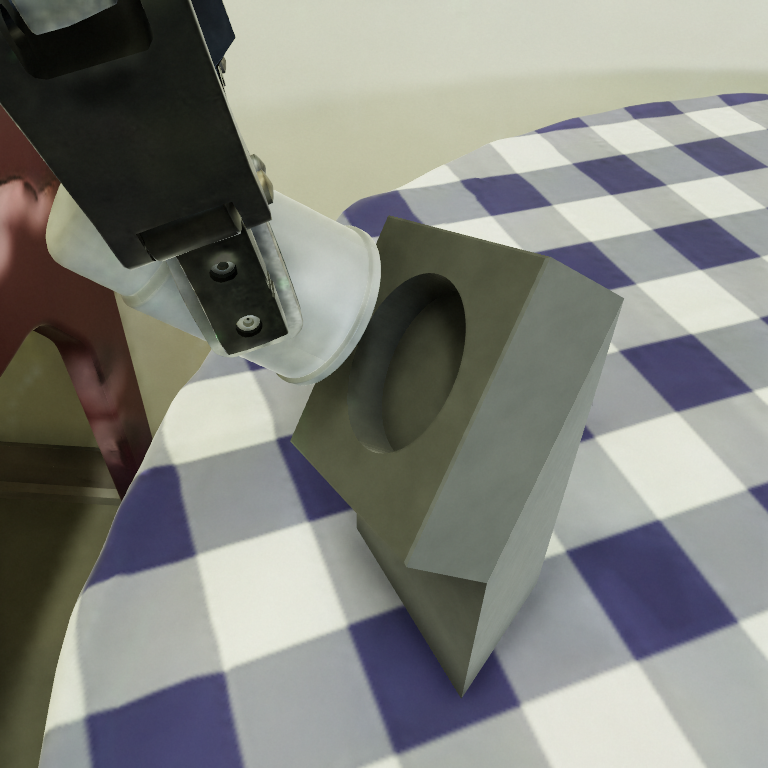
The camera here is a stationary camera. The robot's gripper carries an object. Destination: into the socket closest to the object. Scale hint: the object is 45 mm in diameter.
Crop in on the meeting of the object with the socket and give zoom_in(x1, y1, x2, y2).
zoom_in(170, 160, 590, 580)
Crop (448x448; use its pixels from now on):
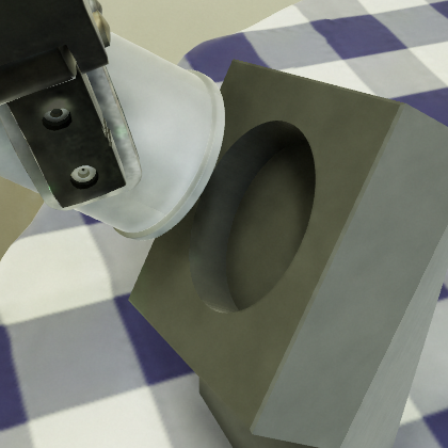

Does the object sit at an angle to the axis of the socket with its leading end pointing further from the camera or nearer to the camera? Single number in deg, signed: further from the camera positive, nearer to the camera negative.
5

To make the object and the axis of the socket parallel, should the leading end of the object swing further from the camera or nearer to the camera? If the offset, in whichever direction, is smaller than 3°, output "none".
Nearer

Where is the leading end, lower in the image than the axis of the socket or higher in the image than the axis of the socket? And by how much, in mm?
Higher, 6 mm

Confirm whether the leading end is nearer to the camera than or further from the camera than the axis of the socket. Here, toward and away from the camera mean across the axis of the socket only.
Further

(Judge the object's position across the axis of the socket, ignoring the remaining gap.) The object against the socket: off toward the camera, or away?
away

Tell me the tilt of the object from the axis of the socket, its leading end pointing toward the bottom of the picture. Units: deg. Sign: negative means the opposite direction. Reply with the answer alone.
3

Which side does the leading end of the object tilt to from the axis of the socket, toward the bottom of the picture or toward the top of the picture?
Down

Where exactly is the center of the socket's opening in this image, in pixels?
(246, 215)

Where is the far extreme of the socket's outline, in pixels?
(201, 195)

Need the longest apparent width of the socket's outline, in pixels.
202 px

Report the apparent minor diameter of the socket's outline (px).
110 px

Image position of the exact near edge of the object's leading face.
(212, 174)

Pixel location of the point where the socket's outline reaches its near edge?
(302, 239)

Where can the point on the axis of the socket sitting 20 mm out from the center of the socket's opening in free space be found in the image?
(177, 188)

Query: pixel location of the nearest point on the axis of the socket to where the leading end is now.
(192, 194)

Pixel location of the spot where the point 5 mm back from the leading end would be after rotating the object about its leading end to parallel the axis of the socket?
(148, 149)

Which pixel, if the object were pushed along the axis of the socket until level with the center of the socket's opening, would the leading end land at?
(216, 177)

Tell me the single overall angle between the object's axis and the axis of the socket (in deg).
6°
